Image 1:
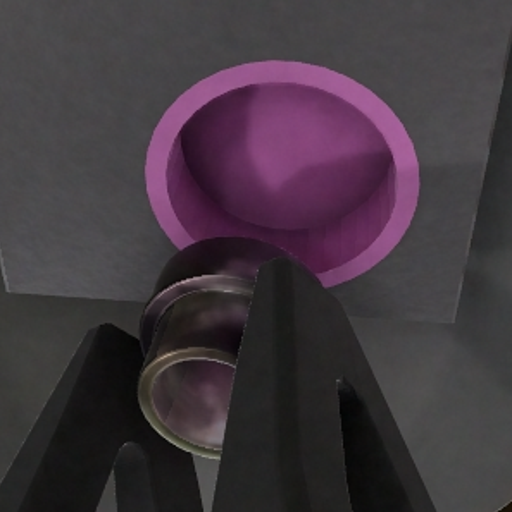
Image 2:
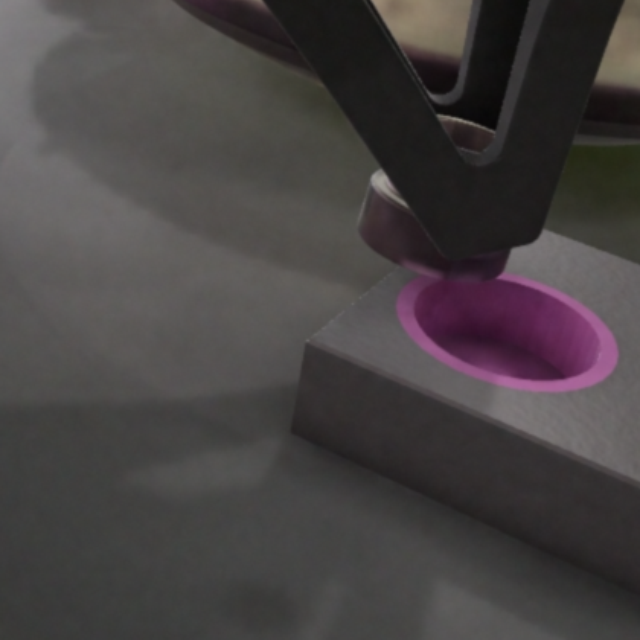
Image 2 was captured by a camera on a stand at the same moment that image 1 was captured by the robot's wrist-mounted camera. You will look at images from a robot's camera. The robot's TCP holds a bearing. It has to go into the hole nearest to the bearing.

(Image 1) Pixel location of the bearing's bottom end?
[243, 309]
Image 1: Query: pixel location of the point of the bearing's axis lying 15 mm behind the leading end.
[218, 383]
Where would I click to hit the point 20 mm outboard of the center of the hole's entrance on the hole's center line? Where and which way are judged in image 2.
[541, 208]
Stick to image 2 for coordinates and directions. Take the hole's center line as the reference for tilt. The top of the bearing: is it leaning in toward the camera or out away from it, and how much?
Out away from the camera, 5 degrees
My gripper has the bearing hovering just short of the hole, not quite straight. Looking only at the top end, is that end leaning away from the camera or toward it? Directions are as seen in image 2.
Away from the camera.
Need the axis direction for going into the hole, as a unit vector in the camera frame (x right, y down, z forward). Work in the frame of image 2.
[-0.19, 0.84, 0.51]
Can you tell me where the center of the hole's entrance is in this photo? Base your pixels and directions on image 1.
[280, 187]
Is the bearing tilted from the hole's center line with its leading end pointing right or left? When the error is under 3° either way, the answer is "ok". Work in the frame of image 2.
left
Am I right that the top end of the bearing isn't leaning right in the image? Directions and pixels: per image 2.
No
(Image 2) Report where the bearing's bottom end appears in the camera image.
[430, 247]
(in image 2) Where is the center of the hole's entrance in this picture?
[507, 324]
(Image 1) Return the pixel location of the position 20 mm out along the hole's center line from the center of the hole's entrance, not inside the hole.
[267, 285]
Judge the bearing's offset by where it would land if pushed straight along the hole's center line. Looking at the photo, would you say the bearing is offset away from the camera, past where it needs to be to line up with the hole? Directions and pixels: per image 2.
Yes
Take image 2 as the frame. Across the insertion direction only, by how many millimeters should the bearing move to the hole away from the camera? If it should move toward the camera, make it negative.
-8 mm
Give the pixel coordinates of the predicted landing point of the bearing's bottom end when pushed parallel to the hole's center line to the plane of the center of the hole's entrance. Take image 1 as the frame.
[247, 284]
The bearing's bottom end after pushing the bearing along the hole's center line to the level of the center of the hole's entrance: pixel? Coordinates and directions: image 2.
[423, 277]
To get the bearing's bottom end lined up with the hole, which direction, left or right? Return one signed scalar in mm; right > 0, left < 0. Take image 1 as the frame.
+2
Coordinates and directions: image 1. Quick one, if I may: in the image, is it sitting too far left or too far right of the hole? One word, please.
left
